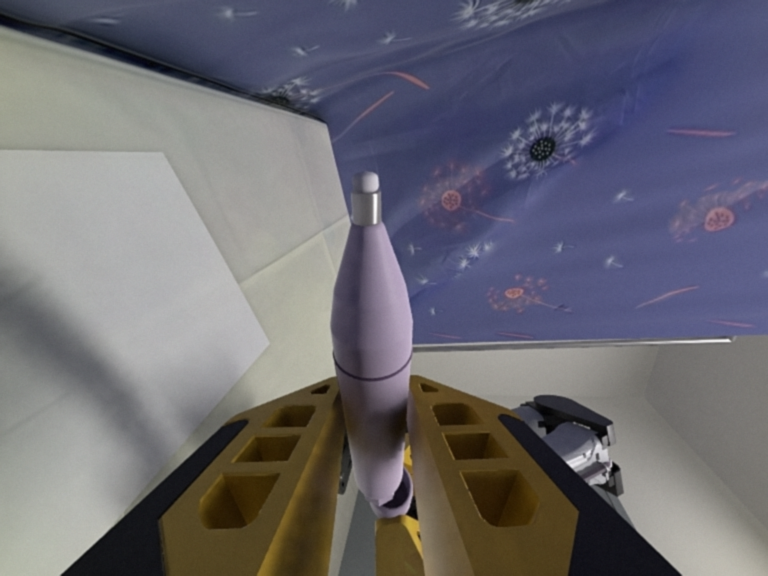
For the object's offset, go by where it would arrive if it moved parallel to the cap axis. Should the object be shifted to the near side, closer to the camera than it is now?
No
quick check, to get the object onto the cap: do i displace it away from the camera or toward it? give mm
away from the camera, 1.7 mm
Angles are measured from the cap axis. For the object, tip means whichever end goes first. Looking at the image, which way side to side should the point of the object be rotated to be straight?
Left
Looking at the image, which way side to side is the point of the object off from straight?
Right
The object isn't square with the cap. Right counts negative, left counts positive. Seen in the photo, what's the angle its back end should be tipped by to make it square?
-2.9°
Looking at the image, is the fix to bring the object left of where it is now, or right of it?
The fix is to bring it right.
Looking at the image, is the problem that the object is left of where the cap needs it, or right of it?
It's left of it.
